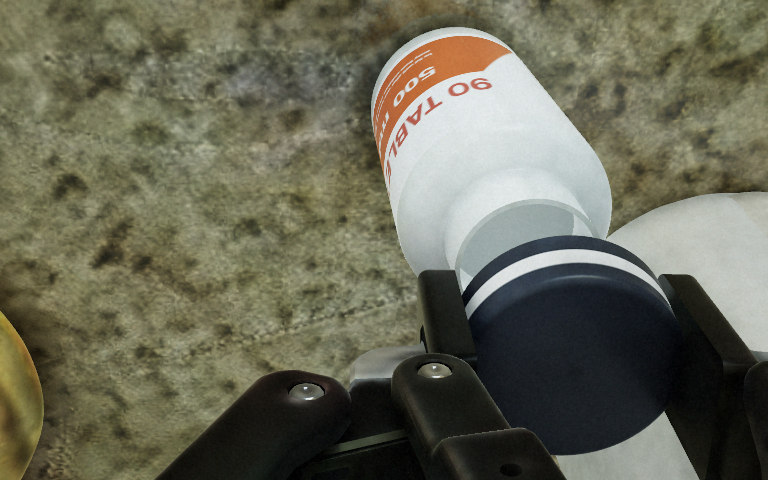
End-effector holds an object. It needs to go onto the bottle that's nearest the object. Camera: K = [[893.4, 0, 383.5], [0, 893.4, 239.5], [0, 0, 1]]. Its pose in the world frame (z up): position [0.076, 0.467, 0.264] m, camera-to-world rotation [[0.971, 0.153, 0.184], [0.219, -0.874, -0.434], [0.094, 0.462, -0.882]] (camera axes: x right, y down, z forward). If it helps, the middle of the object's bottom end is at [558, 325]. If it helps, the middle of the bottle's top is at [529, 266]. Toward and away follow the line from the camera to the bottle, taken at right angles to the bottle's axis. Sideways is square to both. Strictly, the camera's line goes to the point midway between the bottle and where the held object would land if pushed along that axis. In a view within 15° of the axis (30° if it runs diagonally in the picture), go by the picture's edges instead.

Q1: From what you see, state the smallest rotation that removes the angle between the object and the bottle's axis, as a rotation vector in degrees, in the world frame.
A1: [-4, 5, 0]
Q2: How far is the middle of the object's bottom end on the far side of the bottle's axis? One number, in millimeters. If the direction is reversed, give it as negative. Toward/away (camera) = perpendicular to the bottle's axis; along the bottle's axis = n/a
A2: 0
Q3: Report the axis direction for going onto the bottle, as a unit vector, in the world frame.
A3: [0.00, 0.00, -1.00]
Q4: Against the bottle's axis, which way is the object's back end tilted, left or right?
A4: left
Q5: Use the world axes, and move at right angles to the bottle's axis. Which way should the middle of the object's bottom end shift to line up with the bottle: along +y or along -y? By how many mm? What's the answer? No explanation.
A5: 0 mm
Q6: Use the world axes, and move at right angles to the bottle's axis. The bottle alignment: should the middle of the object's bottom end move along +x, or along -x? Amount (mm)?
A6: 0 mm
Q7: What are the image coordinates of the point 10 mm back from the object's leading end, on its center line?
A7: [568, 358]
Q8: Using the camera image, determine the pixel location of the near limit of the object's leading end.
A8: [518, 243]
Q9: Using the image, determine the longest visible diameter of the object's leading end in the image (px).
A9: 215
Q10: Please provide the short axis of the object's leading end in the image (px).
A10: 171
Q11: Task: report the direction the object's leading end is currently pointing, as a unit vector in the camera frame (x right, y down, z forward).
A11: [0.00, -0.50, 0.87]
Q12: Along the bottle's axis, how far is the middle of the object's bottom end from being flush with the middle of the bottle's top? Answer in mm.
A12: 23 mm
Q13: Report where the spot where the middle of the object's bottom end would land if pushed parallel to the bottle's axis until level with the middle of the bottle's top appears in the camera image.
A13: [529, 266]
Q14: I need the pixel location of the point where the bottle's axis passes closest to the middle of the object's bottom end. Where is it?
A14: [558, 326]
